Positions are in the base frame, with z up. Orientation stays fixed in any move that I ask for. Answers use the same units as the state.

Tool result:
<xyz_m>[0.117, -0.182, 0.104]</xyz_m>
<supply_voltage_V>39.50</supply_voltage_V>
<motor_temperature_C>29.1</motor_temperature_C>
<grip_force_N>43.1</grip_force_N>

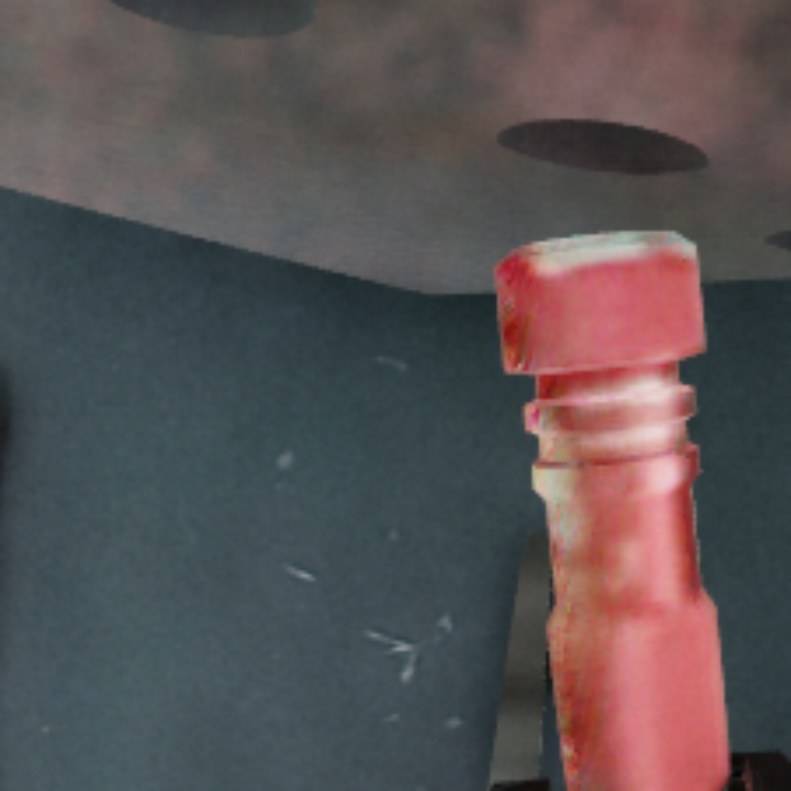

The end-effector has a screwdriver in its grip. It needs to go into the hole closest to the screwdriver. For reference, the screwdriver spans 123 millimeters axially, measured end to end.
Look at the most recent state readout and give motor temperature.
29.1 C

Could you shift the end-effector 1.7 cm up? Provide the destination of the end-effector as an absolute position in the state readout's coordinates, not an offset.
[0.117, -0.182, 0.121]
